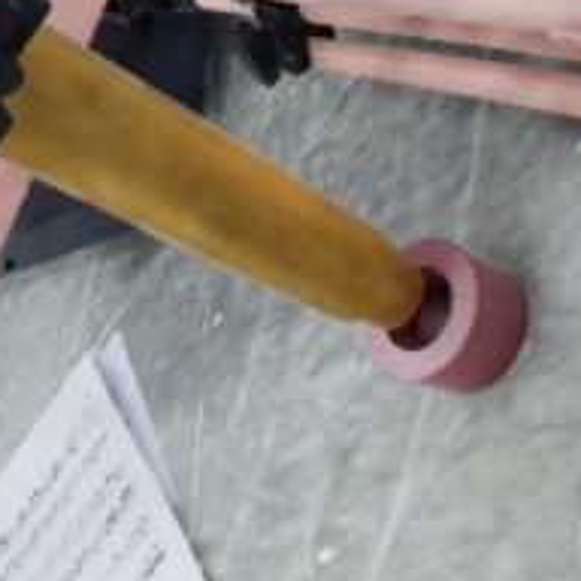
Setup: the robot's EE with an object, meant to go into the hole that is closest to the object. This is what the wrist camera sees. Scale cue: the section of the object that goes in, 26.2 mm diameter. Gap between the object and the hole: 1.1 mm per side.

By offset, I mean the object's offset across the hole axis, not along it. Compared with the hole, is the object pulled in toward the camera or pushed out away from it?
Pushed out

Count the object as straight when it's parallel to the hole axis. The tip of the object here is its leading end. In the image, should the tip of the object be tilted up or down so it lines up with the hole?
up

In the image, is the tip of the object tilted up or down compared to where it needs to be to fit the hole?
down
